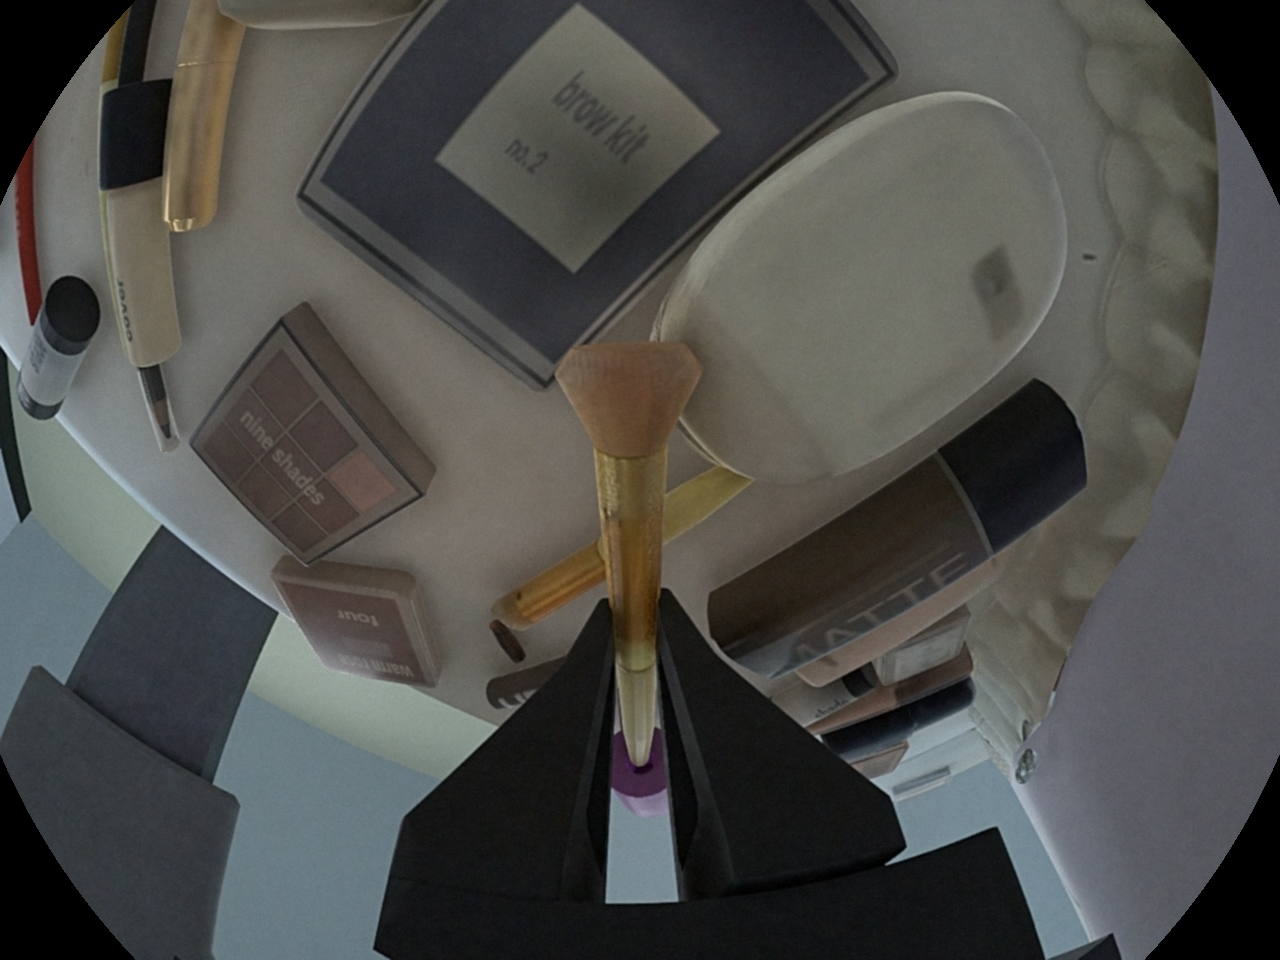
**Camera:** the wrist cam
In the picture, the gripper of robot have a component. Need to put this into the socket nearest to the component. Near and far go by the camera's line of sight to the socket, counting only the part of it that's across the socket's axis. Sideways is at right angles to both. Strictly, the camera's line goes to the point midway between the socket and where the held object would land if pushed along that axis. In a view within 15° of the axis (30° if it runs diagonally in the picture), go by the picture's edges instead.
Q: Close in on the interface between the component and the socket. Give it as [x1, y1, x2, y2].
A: [600, 700, 700, 800]
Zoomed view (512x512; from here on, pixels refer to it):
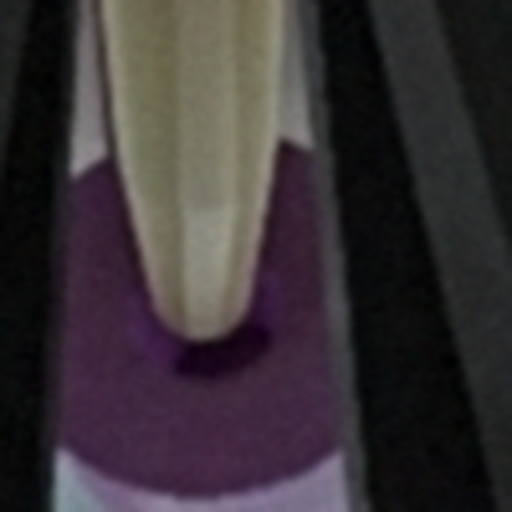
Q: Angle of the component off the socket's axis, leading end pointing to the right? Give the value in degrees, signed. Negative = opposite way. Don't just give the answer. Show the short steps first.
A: Leading end at (201, 301)
30 mm back along its center line: (189, 152)
If it were straight, that would be at (146, 170)
The difference has a component of 47.0 px to the right
At about 14.93 px/mm, that's 47.0 / 14.93 = 3.1 mm
Its rear end leans asin(3.1 / 30) = 6° that way, so its leading end points to the left
Answer: -6
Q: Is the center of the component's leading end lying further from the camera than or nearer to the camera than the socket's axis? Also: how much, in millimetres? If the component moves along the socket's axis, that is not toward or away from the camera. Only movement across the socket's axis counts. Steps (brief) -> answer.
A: Leading end at (201, 301), socket at (204, 307)
Gap along the axis ≈ 1.8 mm
Pushed straight in, it lands at (204, 308)
Its miss has a component of 1.6 px nearer to the camera
Scale that way ≈ 11.67 px/mm
Offset = 1.6 / 11.67 = 0.1 mm
Answer: 0.1 mm nearer
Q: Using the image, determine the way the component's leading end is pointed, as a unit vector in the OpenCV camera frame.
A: [0.03, 0.80, 0.59]
